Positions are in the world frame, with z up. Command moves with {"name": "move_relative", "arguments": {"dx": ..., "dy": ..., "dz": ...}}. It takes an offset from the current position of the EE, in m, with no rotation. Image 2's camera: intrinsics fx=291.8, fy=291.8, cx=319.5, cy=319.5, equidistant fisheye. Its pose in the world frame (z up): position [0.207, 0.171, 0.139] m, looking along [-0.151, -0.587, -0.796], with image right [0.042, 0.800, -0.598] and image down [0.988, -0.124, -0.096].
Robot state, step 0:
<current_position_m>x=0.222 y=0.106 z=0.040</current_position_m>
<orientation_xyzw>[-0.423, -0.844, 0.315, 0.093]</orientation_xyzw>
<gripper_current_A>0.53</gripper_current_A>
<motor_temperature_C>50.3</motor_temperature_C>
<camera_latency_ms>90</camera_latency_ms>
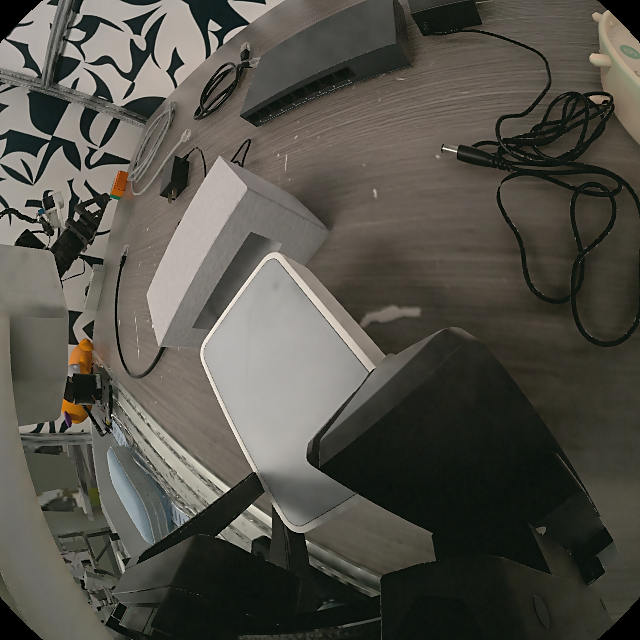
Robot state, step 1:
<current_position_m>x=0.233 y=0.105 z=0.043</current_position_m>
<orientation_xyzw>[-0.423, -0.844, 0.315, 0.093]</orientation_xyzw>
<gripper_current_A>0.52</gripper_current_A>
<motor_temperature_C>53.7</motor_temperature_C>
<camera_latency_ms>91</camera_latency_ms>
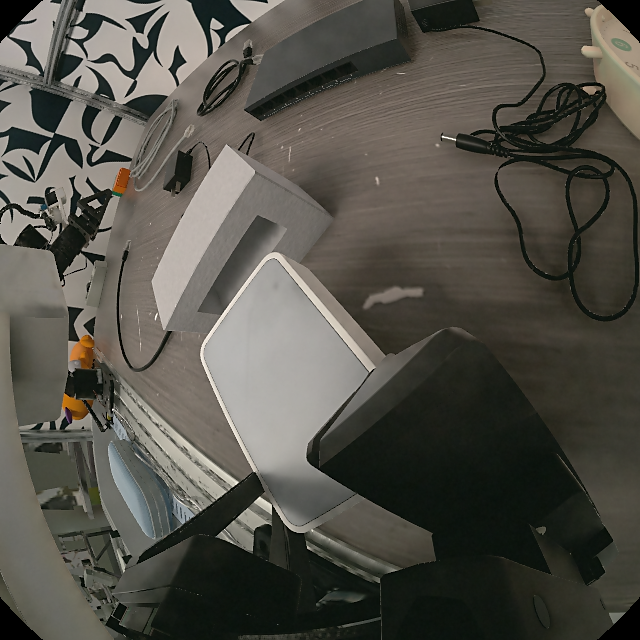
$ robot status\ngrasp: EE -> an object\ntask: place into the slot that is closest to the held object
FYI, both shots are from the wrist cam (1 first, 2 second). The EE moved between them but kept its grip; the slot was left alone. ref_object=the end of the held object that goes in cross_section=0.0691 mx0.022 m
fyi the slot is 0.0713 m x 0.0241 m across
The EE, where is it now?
x=0.233 y=0.105 z=0.043
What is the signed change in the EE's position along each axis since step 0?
x=0.011 y=-0.001 z=0.003
